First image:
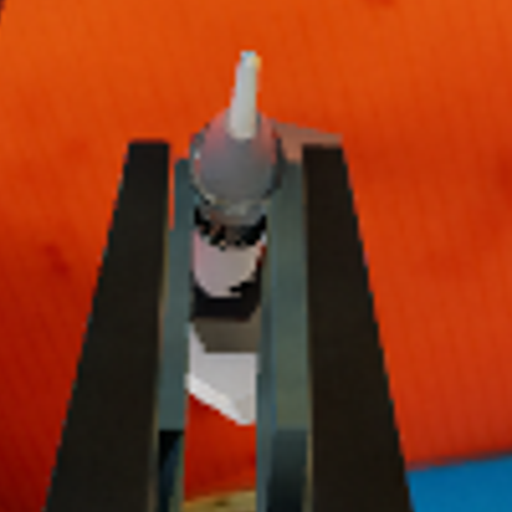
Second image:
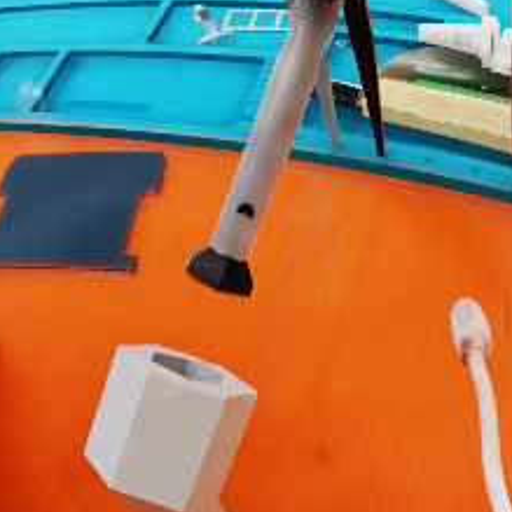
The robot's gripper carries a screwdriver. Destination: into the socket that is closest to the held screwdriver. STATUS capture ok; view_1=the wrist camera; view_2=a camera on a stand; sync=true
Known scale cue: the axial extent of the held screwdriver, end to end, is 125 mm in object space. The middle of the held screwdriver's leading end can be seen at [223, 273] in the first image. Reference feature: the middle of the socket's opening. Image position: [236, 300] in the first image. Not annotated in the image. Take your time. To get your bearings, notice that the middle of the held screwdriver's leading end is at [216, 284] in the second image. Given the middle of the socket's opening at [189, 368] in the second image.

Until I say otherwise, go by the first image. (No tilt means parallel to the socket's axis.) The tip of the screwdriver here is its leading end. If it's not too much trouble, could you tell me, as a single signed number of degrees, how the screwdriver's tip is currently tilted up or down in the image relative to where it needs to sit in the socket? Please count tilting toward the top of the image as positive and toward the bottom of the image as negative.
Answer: +5.8°

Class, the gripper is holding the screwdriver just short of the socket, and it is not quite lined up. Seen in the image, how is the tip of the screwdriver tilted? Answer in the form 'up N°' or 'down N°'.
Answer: up 5.8°

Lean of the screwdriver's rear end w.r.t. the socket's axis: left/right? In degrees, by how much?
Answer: right, 6.0°

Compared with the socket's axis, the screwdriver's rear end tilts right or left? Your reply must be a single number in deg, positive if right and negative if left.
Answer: 6.0

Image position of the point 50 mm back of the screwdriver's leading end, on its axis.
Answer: [230, 218]

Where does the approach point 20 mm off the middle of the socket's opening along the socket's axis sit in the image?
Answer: [224, 270]

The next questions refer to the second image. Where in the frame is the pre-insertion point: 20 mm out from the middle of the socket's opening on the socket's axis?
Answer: [220, 275]

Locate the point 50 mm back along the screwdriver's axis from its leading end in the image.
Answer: [303, 48]

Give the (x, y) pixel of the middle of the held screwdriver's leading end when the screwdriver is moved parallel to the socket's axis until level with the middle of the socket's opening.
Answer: [188, 368]

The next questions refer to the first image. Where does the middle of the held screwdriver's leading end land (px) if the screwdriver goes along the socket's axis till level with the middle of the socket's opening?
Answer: [234, 300]
